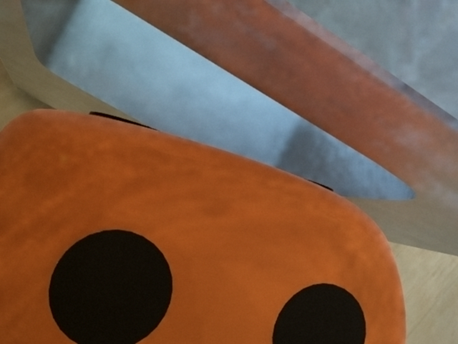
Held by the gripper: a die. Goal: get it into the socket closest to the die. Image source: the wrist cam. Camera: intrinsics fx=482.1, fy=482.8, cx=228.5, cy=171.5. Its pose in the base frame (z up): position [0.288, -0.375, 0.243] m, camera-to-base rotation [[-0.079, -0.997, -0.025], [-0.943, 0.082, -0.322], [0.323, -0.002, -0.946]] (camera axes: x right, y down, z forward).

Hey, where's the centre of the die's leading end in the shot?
(200,155)
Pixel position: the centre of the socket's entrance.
(192,118)
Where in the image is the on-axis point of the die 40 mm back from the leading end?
(149,325)
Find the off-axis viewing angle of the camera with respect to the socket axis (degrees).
78°
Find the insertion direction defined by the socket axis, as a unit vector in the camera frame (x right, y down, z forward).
[0.43, -0.89, 0.15]
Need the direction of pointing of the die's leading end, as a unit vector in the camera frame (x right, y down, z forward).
[0.28, -0.96, 0.07]
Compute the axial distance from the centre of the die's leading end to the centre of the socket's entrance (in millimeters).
8.1 mm
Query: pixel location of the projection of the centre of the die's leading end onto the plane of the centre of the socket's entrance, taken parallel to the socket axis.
(215,124)
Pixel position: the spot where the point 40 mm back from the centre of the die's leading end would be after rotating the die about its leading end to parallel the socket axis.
(119,317)
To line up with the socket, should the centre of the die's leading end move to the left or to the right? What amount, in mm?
left, 5.5 mm
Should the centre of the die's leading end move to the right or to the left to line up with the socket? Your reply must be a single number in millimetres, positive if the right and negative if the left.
-5.5
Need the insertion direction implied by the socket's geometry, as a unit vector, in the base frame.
[0.85, -0.53, 0.00]
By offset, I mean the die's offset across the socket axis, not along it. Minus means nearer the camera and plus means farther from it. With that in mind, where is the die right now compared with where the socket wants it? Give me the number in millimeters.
-5.8 mm
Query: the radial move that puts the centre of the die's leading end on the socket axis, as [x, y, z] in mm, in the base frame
[2.2, 3.6, -6.7]
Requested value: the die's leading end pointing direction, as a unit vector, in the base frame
[0.93, -0.37, 0.03]
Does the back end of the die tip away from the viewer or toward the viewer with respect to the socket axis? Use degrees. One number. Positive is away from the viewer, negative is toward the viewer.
4
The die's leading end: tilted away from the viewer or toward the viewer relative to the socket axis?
toward
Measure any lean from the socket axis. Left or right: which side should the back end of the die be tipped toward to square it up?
Left
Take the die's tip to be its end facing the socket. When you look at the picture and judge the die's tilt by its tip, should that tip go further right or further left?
The tip should go further right.
